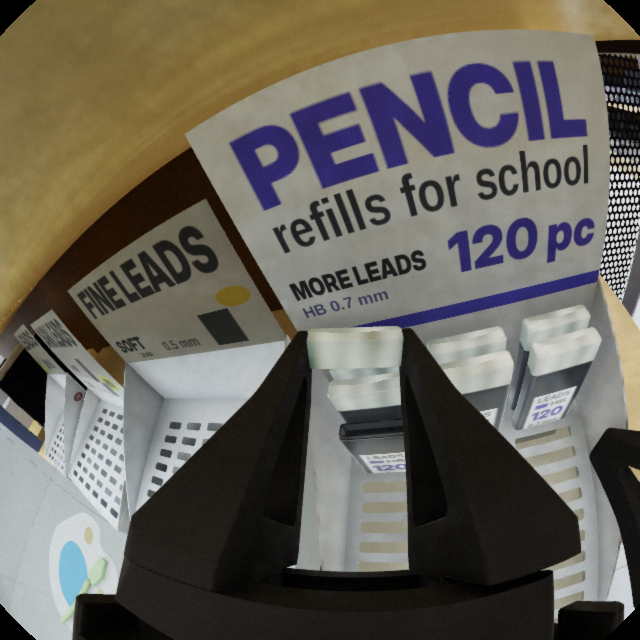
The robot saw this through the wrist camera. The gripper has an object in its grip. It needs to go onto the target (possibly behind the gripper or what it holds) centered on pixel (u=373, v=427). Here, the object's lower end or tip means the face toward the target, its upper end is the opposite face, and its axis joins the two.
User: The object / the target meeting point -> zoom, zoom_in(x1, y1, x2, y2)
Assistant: zoom_in(310, 290, 470, 450)
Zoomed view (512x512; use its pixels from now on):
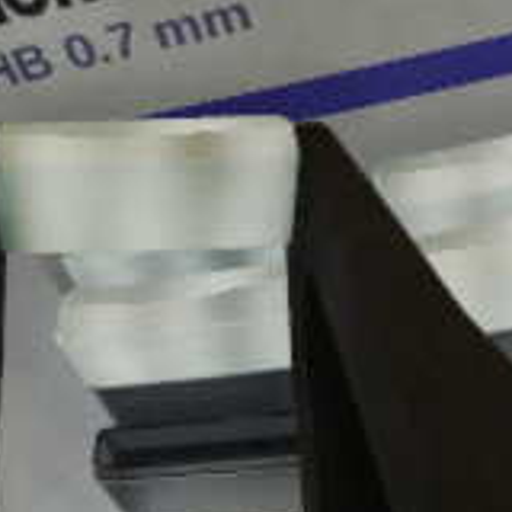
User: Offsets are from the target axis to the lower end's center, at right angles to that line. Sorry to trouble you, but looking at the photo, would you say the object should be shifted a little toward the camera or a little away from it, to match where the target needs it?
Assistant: toward
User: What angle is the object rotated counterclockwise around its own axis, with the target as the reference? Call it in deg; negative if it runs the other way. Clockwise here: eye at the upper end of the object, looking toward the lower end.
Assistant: +6
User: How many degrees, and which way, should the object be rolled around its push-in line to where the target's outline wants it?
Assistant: 6° clockwise.
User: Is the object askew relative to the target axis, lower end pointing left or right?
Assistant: left
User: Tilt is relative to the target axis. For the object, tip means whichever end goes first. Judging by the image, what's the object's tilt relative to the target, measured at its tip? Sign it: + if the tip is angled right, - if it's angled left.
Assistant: -18°
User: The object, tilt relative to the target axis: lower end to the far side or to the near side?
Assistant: near side
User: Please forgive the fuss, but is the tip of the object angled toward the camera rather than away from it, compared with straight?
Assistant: Yes
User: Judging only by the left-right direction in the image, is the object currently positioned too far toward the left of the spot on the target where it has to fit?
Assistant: No
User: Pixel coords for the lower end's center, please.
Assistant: (145, 229)
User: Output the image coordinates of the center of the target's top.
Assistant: (204, 440)
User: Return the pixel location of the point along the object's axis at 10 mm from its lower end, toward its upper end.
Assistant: (142, 153)
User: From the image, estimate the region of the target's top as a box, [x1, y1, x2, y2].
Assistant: [92, 407, 321, 470]
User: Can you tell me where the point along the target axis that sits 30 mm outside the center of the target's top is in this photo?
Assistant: (139, 314)
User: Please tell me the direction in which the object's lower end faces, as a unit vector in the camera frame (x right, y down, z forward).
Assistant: [0.09, 0.86, 0.50]
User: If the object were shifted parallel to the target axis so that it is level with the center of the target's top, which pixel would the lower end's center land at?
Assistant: (213, 378)
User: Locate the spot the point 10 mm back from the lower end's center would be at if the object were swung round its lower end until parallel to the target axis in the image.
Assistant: (117, 168)
